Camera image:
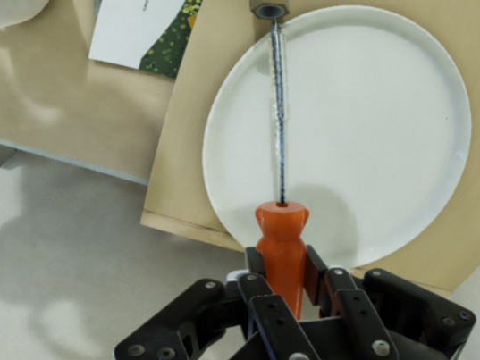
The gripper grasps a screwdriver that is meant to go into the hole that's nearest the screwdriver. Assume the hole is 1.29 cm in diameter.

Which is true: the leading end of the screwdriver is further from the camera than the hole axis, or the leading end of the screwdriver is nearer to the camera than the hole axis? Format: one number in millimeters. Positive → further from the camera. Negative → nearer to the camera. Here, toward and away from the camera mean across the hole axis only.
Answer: -2.9
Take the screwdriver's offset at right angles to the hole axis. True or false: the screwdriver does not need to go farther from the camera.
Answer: False
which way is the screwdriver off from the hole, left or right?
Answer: right
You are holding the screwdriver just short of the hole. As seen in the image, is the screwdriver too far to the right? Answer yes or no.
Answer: Yes
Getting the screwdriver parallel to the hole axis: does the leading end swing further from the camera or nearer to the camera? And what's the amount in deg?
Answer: 6° further
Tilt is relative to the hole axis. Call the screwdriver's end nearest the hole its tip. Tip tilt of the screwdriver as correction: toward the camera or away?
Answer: As correction, the tip should be tilted 6° away from the camera.
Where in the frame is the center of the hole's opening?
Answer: [270, 11]
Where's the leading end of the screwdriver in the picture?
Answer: [274, 17]
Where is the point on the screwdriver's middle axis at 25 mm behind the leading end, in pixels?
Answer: [278, 60]
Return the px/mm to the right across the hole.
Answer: 1.8
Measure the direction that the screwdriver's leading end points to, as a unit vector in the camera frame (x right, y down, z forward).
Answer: [-0.05, -0.95, -0.30]
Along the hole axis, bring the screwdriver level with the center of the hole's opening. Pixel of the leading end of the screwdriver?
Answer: [274, 9]
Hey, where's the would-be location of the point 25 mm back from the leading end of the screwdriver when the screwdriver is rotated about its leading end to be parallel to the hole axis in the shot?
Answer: [277, 58]
